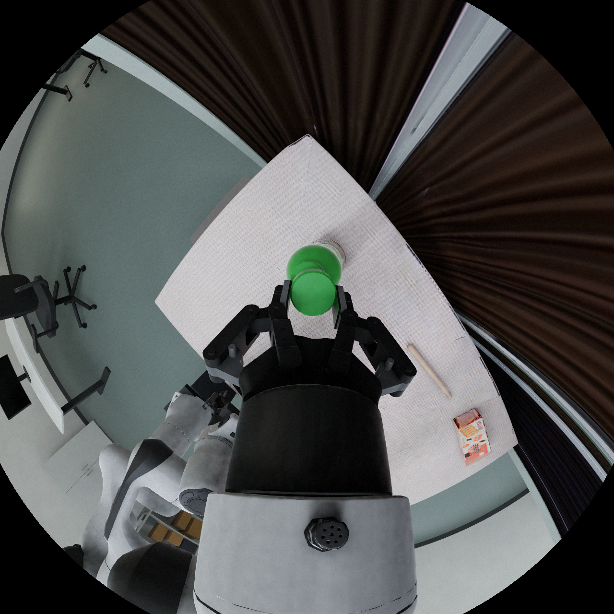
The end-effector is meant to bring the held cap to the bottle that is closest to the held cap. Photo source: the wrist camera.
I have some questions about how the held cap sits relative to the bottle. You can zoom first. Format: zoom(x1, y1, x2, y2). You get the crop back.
zoom(250, 230, 350, 330)
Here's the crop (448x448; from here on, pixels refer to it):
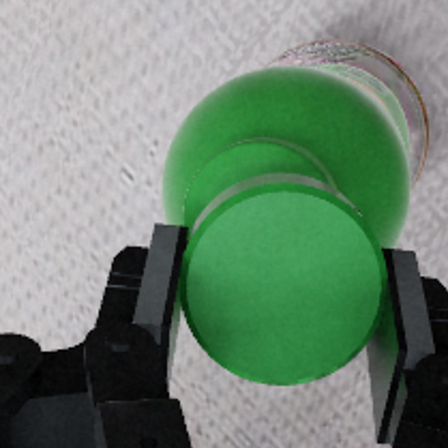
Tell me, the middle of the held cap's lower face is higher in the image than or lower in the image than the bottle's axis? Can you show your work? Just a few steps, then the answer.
Leading end at (280, 269), bottle at (257, 220)
Gap along the axis ≈ 10.0 mm
Pushed straight on, it lands at (285, 259)
Its miss has a component of 38.1 px down in the image
Scale that way ≈ 4.58 px/mm
Offset = 38.1 / 4.58 = 8.3 mm
So: lower
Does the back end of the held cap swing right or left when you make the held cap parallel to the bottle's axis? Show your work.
Leading end at (280, 269)
10 mm back along its center line: (282, 279)
If it were straight, that would be at (274, 279)
The difference has a component of 7.9 px right
At about 5.05 px/mm, that's 7.9 / 5.05 = 1.6 mm
Its back end leans asin(1.6 / 10) = 9° that way, so its leading end points left
So: left
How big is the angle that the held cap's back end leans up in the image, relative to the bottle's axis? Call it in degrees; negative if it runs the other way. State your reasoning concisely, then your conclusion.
Leading end at (280, 269)
10 mm back along its center line: (282, 279)
If it were straight, that would be at (274, 279)
The difference has a component of 0.2 px down in the image
At about 4.96 px/mm, that's 0.2 / 4.96 = 0.0 mm
Its back end leans asin(0.0 / 10) = 0° that way
So: 0
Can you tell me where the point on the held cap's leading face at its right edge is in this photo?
(377, 269)
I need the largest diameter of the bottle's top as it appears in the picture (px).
155
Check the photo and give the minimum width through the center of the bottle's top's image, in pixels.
149
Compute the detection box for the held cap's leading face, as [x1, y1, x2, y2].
[184, 173, 376, 361]
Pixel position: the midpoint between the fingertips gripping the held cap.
(279, 289)
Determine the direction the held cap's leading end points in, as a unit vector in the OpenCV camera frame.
[-0.02, -0.28, 0.96]
